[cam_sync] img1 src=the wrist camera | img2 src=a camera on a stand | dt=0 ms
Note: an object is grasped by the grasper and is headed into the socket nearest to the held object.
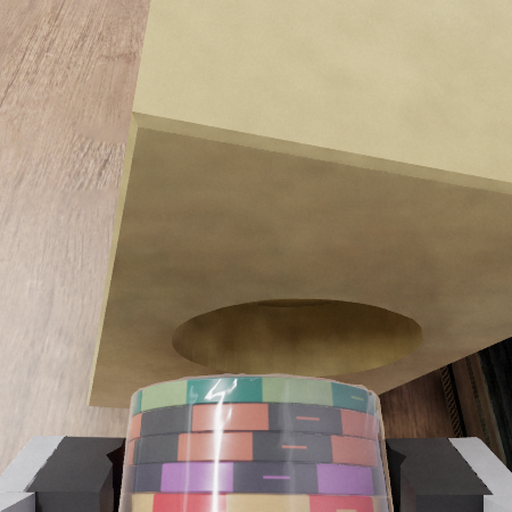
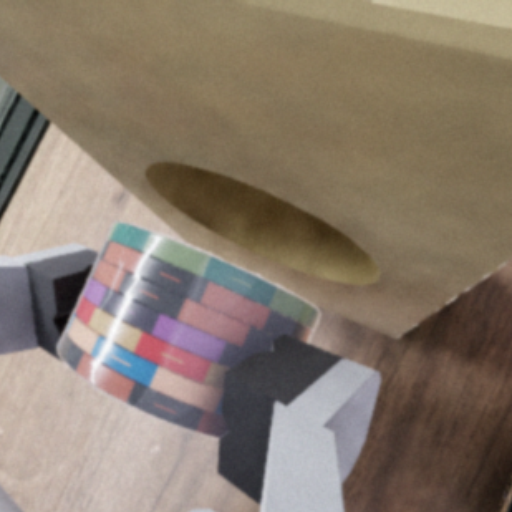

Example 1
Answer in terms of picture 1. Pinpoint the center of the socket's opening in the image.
(295, 346)

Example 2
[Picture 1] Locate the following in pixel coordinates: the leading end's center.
(254, 396)

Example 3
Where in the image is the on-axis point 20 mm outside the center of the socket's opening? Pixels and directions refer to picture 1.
(302, 480)

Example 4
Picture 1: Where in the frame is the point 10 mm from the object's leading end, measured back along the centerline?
(254, 464)

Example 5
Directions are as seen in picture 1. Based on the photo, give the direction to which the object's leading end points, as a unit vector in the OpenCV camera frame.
[0.01, -0.85, 0.53]

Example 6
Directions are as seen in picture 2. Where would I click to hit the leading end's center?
(219, 266)

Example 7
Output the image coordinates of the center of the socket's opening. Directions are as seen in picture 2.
(259, 231)

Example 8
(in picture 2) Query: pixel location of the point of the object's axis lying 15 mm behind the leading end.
(186, 340)

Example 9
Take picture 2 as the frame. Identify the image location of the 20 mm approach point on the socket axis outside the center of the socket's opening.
(209, 337)

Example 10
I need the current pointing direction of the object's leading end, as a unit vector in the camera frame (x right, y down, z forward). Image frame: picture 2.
[0.40, -0.92, 0.01]

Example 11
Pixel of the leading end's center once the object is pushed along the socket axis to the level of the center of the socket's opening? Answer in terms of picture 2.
(236, 229)

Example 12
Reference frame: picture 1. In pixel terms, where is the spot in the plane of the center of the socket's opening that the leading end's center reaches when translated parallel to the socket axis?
(253, 351)

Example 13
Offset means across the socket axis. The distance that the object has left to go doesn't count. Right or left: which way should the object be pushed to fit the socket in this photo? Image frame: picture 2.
It should be pushed to the right.

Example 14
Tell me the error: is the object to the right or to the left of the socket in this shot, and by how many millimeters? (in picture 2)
To the left, 3.8 millimeters

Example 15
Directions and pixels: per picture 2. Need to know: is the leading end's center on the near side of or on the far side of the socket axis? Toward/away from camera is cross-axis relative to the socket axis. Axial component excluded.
Far side

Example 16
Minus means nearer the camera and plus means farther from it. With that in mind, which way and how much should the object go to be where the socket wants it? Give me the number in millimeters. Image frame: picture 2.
-6.8 mm

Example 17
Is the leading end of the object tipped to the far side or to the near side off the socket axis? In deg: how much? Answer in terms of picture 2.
2° to the near side

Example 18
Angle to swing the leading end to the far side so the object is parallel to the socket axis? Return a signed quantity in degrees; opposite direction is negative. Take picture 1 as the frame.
2
